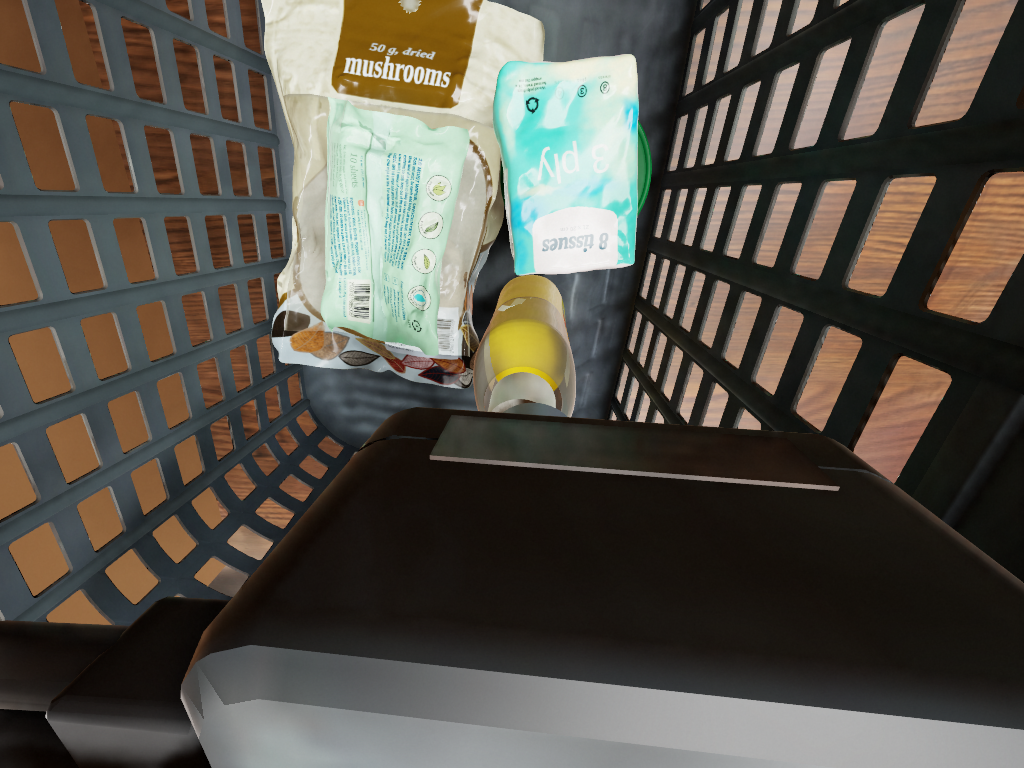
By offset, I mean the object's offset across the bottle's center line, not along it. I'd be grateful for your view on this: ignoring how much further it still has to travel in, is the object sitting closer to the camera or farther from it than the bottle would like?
farther
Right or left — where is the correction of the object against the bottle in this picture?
Left
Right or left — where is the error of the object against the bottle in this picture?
Right
